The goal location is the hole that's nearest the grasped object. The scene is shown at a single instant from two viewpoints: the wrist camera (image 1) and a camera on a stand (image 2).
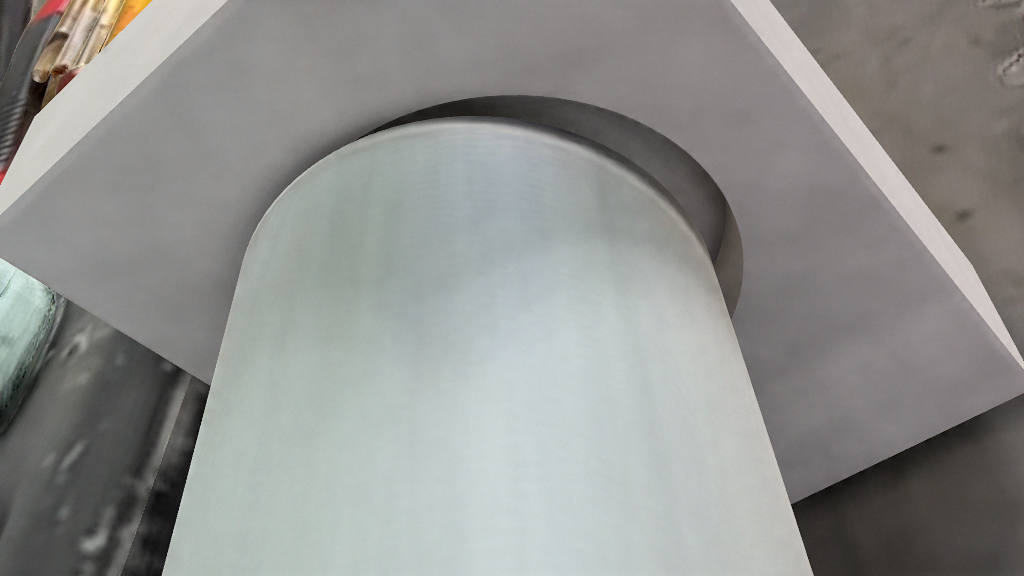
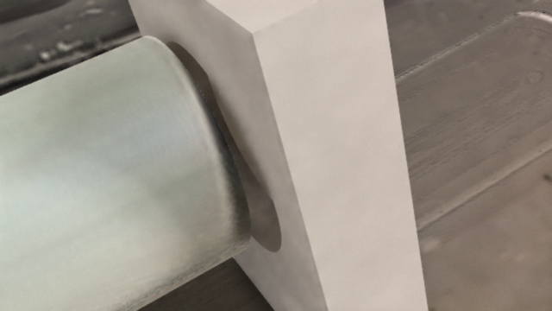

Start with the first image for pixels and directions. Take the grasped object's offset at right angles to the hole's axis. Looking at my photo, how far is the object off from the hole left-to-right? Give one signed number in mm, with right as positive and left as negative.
-5.2 mm

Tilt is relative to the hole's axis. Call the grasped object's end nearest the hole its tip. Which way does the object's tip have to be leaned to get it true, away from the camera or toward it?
Toward

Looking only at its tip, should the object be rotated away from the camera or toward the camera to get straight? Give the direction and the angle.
Toward the camera, 5°
